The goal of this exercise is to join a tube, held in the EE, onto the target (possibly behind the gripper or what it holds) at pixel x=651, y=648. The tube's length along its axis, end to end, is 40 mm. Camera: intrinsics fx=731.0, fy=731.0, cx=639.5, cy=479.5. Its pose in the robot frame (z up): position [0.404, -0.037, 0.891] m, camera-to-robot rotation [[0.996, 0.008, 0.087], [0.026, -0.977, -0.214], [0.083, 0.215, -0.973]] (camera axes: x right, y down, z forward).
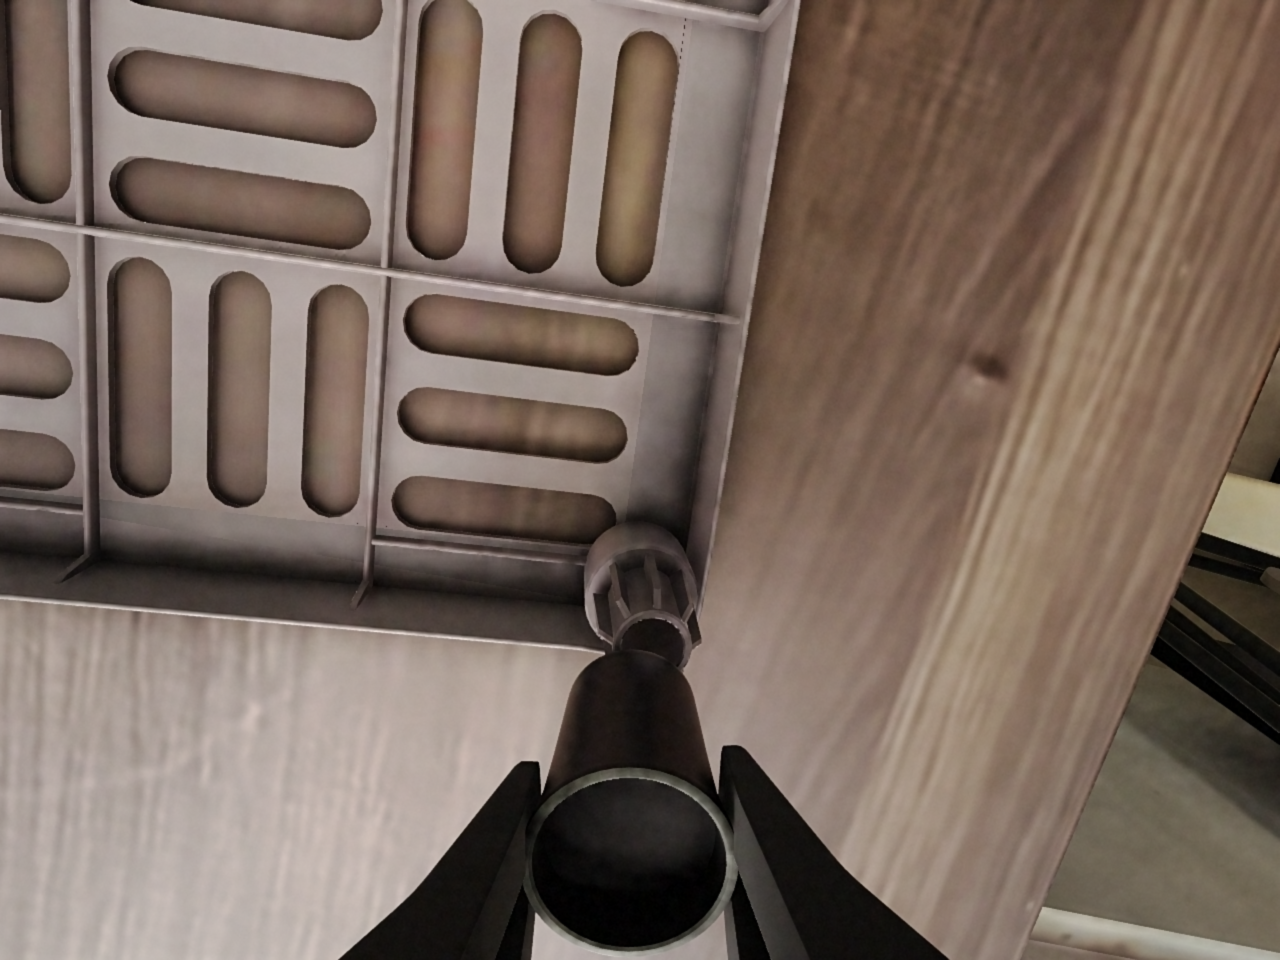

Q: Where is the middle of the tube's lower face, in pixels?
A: (631, 704)

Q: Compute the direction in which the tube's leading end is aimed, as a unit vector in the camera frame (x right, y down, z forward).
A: [0.00, -0.21, 0.98]

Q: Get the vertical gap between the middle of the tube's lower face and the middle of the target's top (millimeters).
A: 1.4 mm

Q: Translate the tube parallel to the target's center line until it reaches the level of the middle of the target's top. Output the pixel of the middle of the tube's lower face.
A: (630, 700)

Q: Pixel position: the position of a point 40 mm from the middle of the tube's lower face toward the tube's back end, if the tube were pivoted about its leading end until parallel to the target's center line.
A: (654, 867)

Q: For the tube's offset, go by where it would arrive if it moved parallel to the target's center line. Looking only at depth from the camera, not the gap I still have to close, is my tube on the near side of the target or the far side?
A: It's on the far side.

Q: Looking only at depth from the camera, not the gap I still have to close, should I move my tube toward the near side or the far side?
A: Toward the near side.

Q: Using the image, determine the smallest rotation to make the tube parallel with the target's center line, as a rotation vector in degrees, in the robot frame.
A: [0, 5, 0]

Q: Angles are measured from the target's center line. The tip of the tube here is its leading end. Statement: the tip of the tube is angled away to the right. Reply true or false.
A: true

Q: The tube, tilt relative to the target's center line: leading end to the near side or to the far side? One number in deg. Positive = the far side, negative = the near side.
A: 1.1

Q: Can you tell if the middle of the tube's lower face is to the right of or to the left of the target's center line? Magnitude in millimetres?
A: Left, 5.4 mm

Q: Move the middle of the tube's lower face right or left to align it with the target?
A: Right

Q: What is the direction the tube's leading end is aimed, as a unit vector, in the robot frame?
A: [0.08, 0.00, -1.00]

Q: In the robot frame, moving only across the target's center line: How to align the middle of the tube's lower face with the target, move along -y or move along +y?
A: +y
